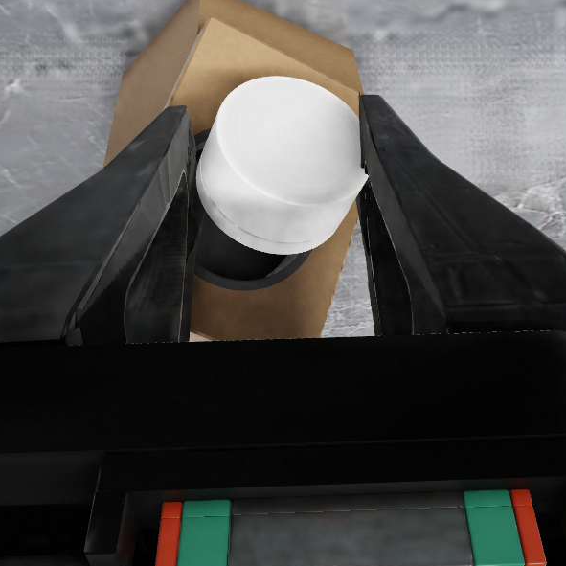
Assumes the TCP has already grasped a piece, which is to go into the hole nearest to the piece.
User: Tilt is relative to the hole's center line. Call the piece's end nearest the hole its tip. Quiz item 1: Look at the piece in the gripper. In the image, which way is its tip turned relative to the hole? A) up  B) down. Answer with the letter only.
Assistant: B
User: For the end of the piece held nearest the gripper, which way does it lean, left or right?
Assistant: left
